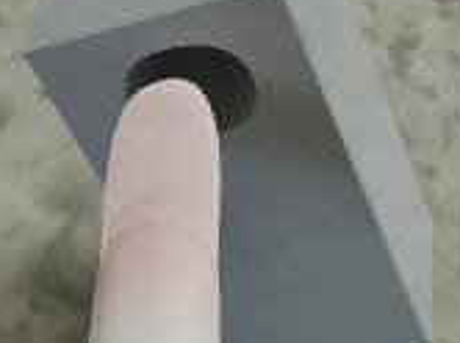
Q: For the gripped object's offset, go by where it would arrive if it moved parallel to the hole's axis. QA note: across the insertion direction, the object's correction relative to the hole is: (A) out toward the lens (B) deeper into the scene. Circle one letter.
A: A
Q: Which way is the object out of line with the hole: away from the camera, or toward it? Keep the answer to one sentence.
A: It is out of line away from the camera.
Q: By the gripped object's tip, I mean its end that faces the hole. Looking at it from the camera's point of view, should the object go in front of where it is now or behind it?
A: front
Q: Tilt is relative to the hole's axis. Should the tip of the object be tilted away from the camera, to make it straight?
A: No
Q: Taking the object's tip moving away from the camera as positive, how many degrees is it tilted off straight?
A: 5°
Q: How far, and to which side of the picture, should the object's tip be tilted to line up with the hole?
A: 5° to the right
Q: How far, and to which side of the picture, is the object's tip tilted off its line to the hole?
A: 5° to the left
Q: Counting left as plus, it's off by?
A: 2 mm
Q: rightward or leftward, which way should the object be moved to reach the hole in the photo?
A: rightward
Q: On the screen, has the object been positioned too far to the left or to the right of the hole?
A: It has been positioned too far to the left.
